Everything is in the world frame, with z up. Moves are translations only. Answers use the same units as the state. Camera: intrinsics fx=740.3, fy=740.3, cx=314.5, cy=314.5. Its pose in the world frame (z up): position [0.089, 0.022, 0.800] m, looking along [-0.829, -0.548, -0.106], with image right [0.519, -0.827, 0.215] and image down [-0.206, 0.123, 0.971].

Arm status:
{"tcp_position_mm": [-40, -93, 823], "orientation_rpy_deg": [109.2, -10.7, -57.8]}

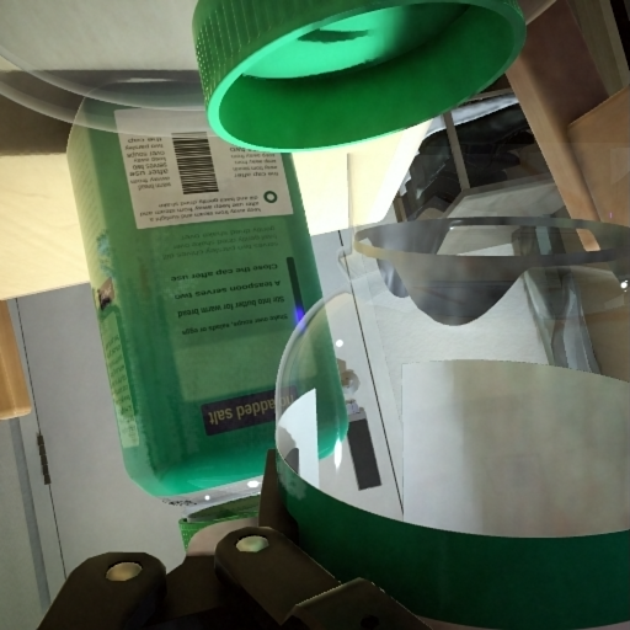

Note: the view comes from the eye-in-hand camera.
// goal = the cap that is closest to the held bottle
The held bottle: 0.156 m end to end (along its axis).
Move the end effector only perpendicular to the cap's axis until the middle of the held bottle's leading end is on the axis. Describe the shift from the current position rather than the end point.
[-17, 10, 0]

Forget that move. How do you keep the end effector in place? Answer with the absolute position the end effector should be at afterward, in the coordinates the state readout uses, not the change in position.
[-40, -93, 823]
